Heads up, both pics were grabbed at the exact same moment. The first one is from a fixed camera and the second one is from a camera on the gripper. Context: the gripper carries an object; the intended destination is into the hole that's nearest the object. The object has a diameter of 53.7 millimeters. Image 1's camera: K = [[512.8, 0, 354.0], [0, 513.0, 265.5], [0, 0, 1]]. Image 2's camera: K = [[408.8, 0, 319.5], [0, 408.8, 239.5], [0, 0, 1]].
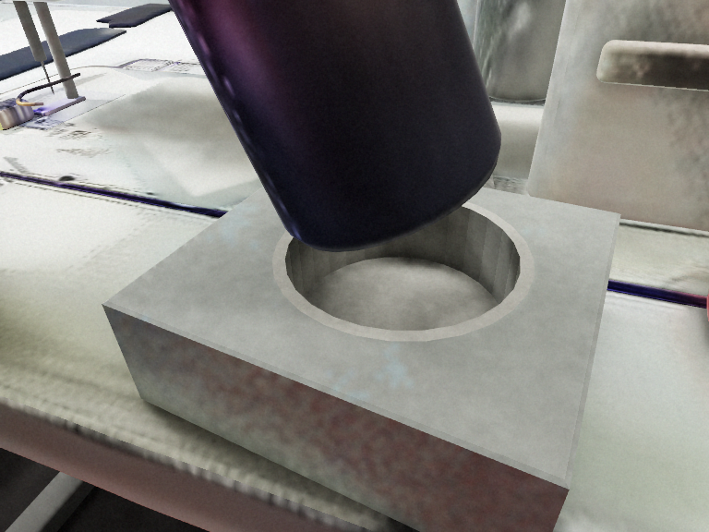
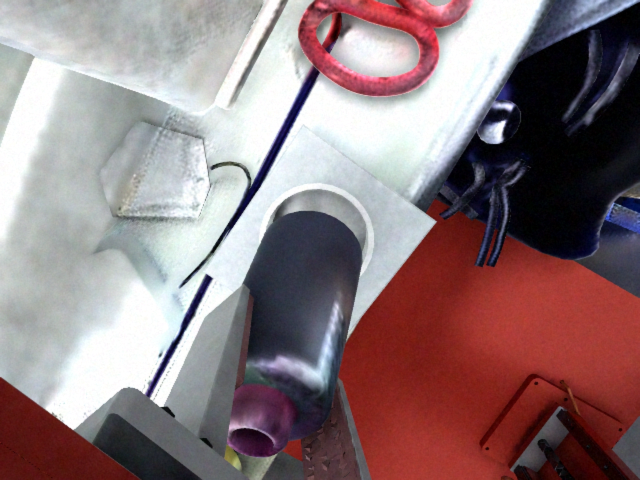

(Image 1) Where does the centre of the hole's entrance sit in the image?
(400, 250)

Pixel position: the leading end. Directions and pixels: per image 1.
(392, 187)

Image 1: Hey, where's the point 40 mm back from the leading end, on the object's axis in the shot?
(319, 17)

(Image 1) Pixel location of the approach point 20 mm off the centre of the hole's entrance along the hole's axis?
(402, 180)

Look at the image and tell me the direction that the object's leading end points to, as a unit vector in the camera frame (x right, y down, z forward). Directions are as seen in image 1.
[0.40, 0.77, 0.49]

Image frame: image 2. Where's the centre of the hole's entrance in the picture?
(316, 241)

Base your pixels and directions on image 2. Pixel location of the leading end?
(312, 251)

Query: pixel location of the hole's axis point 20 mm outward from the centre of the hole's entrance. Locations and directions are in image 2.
(314, 248)

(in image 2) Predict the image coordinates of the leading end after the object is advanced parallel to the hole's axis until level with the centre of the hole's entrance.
(314, 244)

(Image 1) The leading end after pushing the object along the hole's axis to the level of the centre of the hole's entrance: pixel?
(391, 249)

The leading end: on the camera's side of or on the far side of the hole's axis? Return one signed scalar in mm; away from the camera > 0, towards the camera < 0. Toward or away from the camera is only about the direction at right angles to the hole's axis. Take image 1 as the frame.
1

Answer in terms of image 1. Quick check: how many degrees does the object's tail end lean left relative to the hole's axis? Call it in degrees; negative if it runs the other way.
22

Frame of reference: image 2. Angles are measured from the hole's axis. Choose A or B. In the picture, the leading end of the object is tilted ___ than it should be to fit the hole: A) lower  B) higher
B

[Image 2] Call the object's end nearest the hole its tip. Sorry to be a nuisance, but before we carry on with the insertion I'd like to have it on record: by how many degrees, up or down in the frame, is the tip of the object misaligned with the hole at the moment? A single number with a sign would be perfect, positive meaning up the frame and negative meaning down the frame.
+21°

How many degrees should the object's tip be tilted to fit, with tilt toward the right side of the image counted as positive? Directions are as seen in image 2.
-6°
